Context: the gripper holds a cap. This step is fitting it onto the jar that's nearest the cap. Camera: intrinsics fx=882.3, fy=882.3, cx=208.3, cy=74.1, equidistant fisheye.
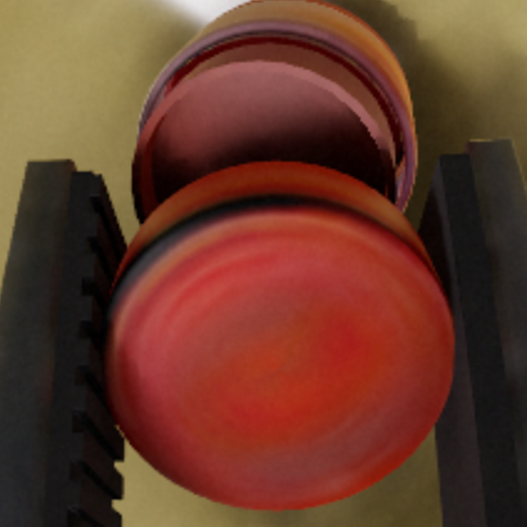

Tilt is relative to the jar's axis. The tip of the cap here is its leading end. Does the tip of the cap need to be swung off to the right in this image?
Yes.

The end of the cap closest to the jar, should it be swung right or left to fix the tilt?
It should be swung right.

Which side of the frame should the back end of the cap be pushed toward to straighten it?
Left

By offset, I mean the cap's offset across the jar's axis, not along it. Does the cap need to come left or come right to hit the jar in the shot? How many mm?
Left, 5.0 mm

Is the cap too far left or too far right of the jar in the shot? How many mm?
Right, 5.0 mm

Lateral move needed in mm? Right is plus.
-5.0 mm

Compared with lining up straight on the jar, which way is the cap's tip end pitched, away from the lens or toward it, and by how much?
Away from the lens, 6°

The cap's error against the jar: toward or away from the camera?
Away

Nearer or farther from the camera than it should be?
farther
